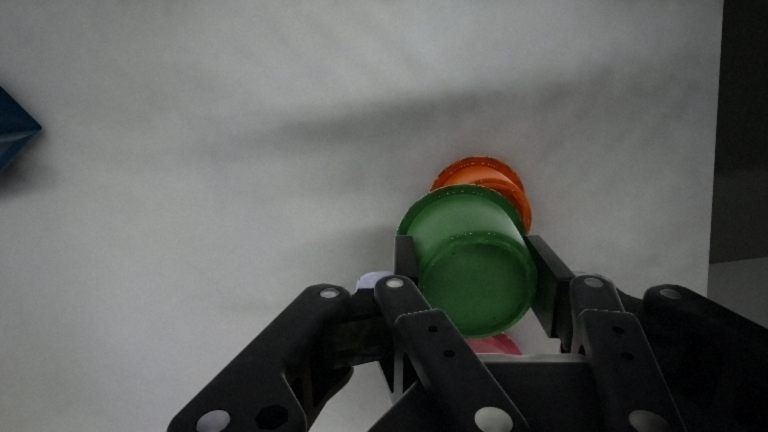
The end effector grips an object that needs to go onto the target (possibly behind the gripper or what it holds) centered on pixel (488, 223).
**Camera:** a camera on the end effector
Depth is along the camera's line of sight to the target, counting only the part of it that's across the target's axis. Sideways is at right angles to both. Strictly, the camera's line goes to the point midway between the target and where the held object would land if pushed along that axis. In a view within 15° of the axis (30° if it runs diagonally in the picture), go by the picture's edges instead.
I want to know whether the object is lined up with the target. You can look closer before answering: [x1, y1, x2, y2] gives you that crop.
[320, 110, 550, 340]
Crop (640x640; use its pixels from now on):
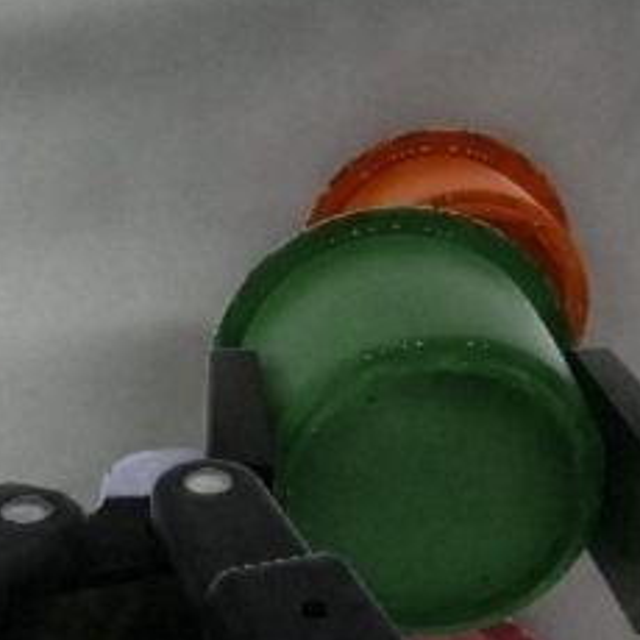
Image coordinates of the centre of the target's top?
(468, 315)
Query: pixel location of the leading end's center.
(388, 376)
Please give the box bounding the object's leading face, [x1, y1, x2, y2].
[208, 203, 572, 531]
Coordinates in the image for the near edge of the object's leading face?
(307, 224)
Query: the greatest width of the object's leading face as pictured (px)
367 px
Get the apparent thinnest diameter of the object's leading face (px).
324 px
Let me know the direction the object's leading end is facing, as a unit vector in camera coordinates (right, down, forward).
[0.01, -0.37, 0.93]
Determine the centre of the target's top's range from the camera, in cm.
20.5 cm
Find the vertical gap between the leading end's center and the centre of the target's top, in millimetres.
18.5 mm
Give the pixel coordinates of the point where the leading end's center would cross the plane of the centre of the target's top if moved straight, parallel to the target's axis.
(373, 336)
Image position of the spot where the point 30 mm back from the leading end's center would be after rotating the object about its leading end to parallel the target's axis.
(421, 460)
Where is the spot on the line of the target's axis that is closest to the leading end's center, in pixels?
(493, 353)
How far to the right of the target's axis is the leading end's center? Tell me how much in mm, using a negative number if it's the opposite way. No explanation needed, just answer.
-15.3
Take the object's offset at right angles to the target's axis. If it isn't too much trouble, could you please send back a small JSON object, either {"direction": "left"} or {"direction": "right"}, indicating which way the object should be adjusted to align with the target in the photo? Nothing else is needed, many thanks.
{"direction": "right"}
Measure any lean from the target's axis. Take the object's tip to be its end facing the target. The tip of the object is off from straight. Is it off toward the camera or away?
toward
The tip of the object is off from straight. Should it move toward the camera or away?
away
